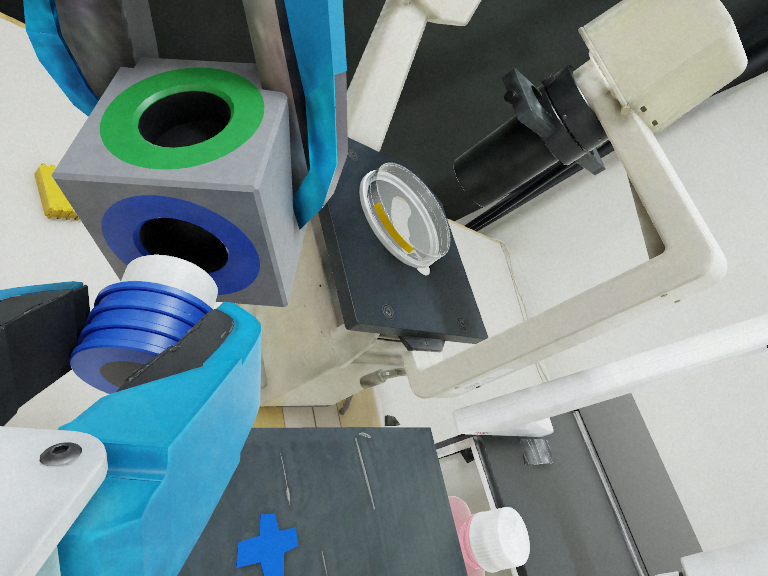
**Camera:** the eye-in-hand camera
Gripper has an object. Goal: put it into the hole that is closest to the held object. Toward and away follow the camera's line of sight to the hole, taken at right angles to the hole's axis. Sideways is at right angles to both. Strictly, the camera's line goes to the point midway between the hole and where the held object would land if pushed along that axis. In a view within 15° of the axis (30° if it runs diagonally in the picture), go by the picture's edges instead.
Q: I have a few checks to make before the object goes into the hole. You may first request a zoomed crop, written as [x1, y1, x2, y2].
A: [70, 150, 320, 400]
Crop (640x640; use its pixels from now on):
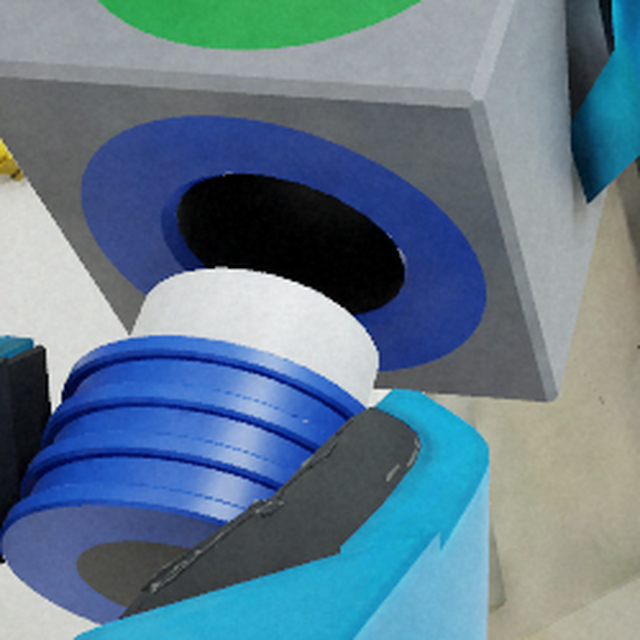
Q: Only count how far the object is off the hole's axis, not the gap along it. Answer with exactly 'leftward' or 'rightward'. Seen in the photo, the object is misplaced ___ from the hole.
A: rightward
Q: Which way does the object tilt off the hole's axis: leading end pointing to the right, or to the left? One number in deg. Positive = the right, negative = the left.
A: -1.8
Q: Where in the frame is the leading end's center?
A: (264, 335)
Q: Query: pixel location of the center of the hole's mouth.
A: (288, 257)
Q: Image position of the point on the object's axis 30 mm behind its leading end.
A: (200, 522)
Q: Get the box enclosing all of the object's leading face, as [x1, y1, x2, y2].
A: [146, 263, 380, 397]
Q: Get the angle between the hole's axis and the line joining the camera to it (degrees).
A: 55.8°
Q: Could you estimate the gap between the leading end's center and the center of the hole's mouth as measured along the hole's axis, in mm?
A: 13.9 mm
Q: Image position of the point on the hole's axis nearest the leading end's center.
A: (258, 333)
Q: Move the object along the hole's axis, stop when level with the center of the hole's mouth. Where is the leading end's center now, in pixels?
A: (294, 259)
